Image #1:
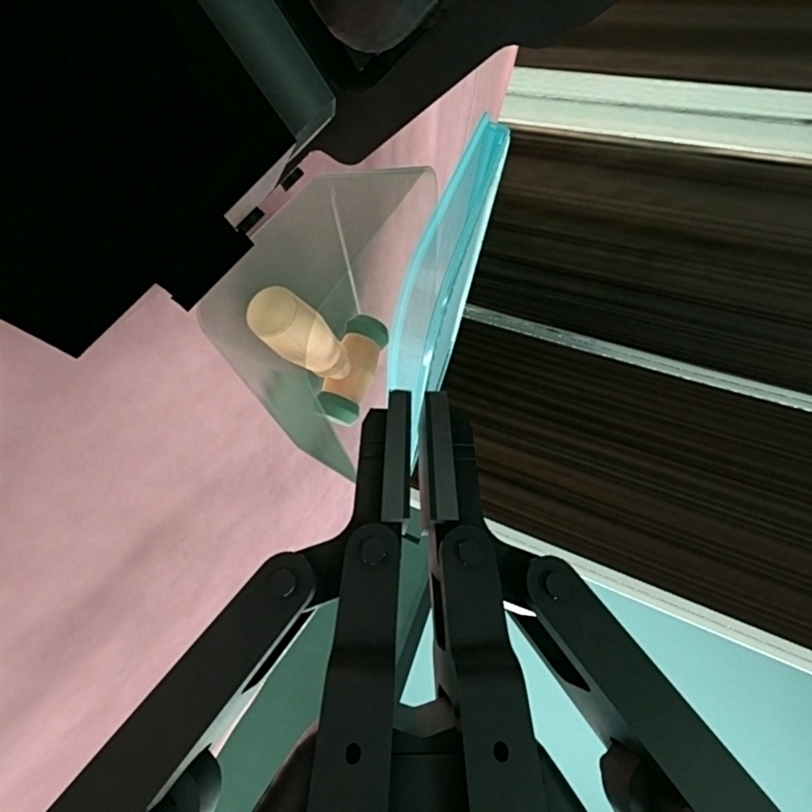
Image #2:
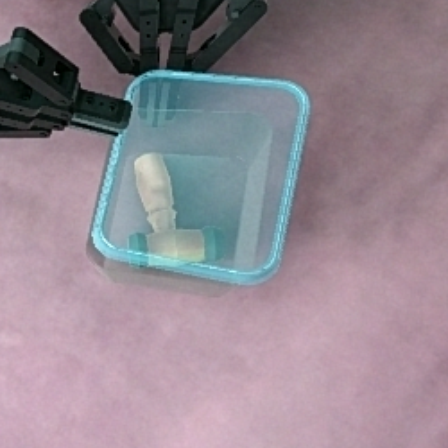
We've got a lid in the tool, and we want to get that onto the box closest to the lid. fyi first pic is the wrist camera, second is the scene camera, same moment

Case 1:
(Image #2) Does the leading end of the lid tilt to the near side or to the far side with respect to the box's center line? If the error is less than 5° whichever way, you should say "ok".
far side
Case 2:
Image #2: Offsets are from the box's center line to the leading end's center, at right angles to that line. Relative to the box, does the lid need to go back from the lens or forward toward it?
Forward toward the lens, 8 mm.
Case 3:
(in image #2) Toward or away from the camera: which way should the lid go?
Toward the camera
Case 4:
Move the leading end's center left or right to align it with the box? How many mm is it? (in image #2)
left, 11 mm
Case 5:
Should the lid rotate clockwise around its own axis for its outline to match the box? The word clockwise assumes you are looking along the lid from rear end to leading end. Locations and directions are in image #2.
no
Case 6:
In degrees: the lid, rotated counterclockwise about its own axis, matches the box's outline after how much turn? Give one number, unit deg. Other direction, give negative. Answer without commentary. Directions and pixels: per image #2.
2
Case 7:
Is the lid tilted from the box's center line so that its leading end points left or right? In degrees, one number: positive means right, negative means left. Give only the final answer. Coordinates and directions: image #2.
-5
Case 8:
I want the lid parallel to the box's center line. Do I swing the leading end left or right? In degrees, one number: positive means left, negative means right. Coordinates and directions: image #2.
-5
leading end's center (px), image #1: [427, 337]
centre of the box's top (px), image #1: [395, 358]
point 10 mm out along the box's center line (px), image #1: [414, 364]
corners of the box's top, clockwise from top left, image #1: [437, 147], [433, 362], [367, 498], [283, 347]
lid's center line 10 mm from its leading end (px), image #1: [448, 343]
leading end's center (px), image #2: [197, 172]
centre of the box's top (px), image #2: [176, 190]
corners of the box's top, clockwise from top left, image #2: [115, 108], [276, 112], [251, 291], [80, 266]
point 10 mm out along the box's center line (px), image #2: [177, 184]
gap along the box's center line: 12 mm
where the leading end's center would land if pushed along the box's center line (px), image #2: [195, 181]
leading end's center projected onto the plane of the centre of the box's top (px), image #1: [403, 330]
